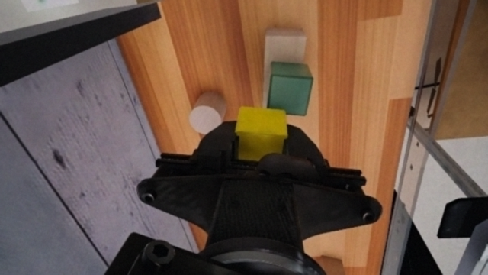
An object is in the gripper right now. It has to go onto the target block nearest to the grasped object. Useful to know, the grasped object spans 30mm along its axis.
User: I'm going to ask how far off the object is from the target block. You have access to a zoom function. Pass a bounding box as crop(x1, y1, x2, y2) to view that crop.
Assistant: crop(180, 20, 330, 170)
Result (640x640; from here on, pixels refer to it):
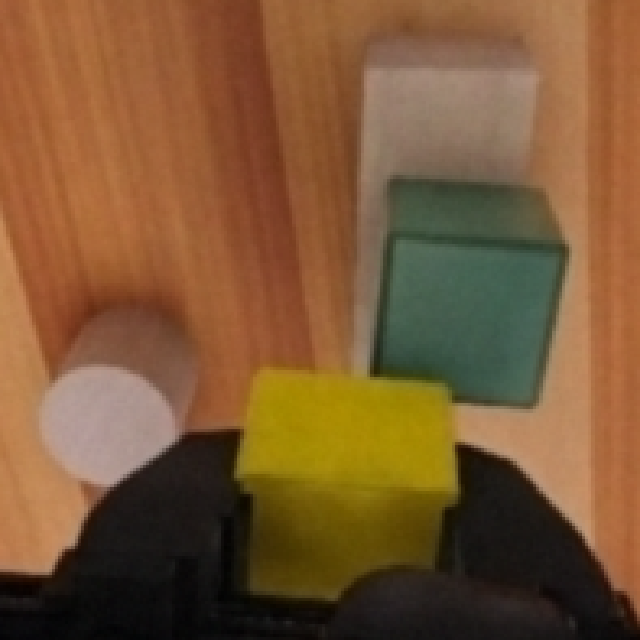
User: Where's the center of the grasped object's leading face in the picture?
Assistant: (345,453)
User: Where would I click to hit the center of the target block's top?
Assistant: (465,326)
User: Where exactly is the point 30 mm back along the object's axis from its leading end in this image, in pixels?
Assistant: (338,569)
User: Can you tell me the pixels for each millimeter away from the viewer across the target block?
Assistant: 5.9
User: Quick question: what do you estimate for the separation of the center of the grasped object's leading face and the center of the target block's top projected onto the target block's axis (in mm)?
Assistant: 15.3 mm
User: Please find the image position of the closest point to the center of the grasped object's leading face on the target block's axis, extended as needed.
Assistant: (471,368)
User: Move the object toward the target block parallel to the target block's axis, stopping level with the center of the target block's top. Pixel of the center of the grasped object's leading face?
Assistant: (348,407)
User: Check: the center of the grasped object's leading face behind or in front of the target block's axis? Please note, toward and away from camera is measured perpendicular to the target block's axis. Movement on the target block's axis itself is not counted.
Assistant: Behind
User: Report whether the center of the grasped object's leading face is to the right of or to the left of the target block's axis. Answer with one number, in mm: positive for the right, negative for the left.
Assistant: -19.1
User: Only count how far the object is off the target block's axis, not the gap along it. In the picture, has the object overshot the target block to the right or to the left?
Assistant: It has overshot to the left.
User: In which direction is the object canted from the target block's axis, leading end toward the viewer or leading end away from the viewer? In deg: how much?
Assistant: Toward, 1 deg
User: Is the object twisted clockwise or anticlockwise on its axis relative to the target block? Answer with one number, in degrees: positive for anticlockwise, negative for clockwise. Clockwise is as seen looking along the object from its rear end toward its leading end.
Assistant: 0
